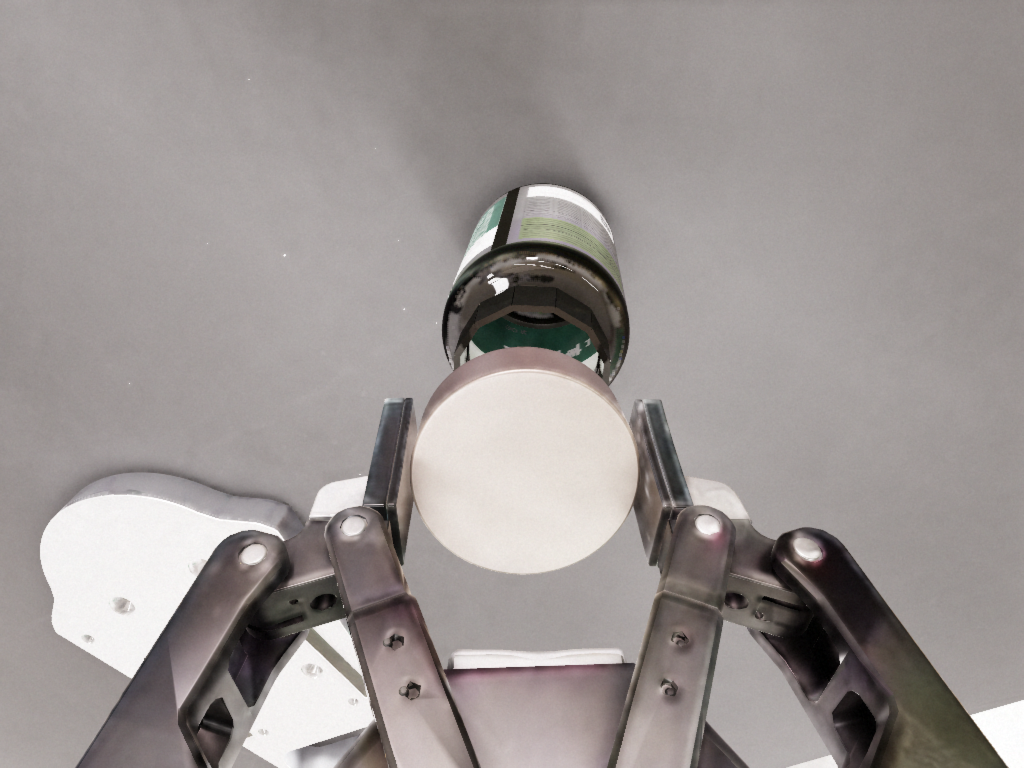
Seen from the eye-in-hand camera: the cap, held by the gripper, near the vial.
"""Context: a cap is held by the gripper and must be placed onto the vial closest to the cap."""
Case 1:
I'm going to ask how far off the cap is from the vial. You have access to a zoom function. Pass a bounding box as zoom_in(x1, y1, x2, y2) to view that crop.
zoom_in(320, 220, 750, 650)
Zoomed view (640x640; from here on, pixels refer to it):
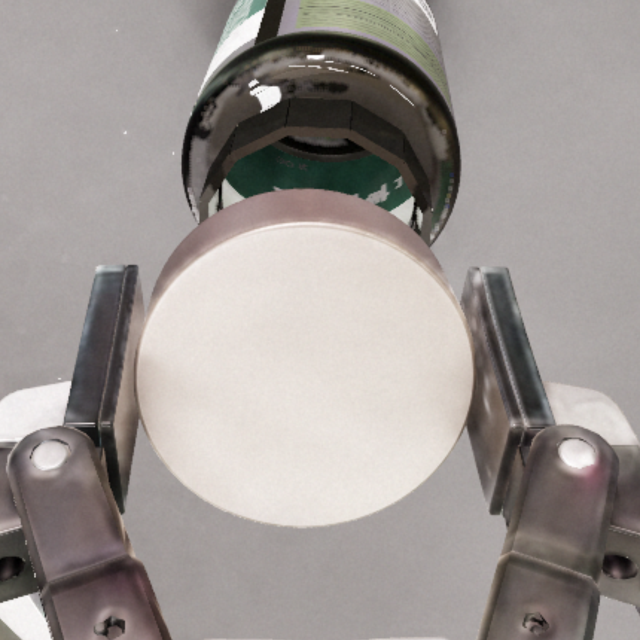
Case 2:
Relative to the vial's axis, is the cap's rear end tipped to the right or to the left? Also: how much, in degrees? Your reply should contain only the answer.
4° right
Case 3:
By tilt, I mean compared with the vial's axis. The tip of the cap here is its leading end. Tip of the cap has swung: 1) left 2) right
1
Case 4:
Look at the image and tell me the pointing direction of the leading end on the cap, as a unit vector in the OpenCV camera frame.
[-0.02, -0.35, 0.94]
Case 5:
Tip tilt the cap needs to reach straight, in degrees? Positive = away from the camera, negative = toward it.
-10°
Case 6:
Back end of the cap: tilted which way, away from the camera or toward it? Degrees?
Toward the camera, 10°
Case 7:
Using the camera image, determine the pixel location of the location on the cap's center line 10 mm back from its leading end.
[303, 362]
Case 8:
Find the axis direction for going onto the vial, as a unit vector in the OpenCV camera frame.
[0.07, -0.50, 0.86]
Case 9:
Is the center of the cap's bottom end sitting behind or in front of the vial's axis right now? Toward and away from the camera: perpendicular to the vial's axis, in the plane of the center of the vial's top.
Behind
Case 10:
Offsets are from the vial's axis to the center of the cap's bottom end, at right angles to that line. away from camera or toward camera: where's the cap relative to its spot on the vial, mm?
away from camera, 2.0 mm
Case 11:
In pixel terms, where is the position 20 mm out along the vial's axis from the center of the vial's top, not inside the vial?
[309, 287]
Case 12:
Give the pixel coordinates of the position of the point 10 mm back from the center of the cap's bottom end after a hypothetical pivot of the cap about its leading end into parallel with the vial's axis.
[298, 370]
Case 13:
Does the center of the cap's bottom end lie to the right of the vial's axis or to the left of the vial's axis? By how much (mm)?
0.5 mm left
